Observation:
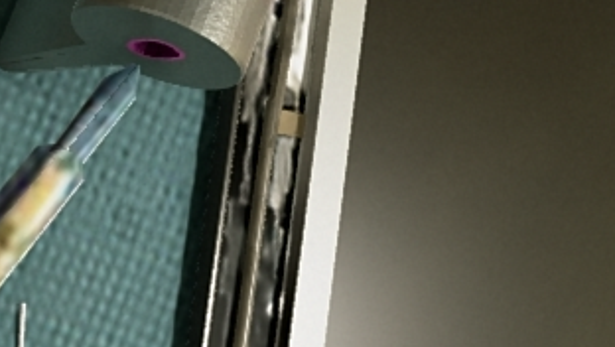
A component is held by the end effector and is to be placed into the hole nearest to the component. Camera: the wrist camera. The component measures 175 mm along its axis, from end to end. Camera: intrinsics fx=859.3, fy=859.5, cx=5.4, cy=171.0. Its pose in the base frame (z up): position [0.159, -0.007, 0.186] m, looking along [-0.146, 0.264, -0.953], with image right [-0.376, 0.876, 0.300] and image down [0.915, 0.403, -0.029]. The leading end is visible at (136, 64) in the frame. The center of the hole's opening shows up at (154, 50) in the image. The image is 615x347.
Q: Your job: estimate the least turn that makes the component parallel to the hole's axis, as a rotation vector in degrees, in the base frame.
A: [0, -8, 13]

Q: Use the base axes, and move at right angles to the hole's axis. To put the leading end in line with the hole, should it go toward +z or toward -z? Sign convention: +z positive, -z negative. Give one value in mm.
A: 3.9

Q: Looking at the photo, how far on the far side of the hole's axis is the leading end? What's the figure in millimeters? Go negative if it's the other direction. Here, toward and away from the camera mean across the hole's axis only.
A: 3.4

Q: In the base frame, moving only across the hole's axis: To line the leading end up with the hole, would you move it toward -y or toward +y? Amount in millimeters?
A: +y, 0.6 mm

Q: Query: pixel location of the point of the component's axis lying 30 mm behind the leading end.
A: (33, 204)

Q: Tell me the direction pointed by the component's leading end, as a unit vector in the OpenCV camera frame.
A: [0.59, -0.80, 0.07]

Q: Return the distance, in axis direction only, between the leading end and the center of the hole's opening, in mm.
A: 2.4 mm

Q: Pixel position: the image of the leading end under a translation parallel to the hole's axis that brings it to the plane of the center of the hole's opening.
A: (141, 52)

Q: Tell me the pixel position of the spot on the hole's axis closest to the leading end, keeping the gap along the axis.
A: (149, 62)
